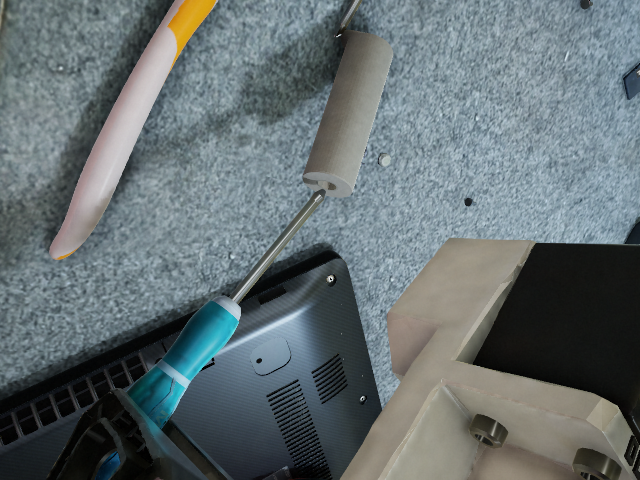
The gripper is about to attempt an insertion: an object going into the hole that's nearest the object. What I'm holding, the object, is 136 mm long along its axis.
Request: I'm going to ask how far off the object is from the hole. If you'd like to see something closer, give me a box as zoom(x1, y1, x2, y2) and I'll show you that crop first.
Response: zoom(270, 170, 380, 280)
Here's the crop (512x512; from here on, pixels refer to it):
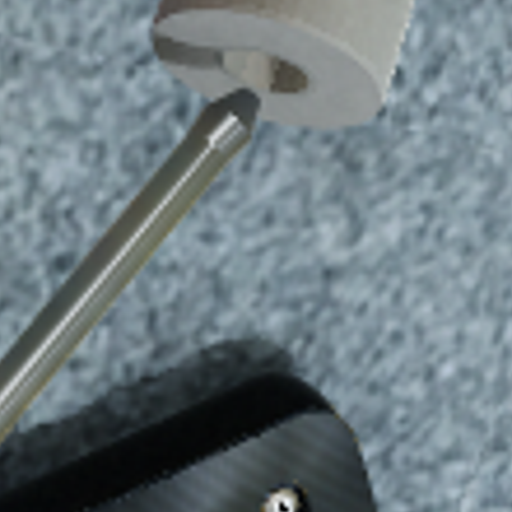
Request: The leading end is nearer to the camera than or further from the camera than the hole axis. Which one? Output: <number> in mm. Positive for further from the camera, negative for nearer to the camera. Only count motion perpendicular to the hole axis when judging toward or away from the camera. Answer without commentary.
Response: -0.3
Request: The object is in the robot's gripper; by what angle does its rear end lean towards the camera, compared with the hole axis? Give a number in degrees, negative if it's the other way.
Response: +2
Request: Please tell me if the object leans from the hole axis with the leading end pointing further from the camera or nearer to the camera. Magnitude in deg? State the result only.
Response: 2° further
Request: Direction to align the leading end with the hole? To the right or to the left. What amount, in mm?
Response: 0.6 mm right
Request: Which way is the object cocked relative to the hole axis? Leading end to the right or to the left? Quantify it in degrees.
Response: 19° right
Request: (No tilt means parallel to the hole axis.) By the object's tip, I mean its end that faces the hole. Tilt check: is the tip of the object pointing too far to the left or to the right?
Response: right
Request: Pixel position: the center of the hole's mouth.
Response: (265, 71)
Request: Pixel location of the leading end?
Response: (250, 95)
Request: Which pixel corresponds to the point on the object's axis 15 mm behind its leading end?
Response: (135, 240)
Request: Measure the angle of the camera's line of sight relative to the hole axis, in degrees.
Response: 66
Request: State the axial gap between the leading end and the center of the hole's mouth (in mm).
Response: 2.4
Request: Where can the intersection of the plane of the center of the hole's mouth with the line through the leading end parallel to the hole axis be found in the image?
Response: (259, 67)
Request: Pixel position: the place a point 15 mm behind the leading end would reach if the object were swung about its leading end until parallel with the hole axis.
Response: (194, 272)
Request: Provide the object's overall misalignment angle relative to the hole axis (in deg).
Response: 19
